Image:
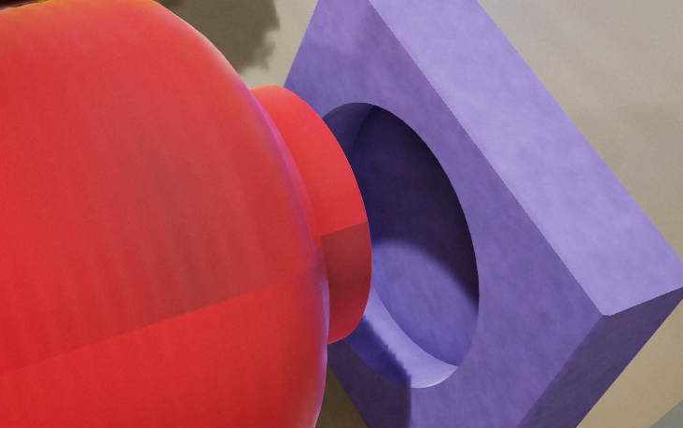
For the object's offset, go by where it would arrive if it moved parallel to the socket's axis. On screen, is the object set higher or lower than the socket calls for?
higher
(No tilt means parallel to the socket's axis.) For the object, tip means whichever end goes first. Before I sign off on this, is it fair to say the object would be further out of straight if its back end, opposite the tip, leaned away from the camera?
Yes
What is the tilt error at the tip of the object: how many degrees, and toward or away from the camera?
3° toward the camera
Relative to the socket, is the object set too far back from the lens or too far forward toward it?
Too far back from the lens, 7.9 mm.
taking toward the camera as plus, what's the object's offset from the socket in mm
-7.9 mm
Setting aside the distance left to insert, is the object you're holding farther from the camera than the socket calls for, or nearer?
Farther
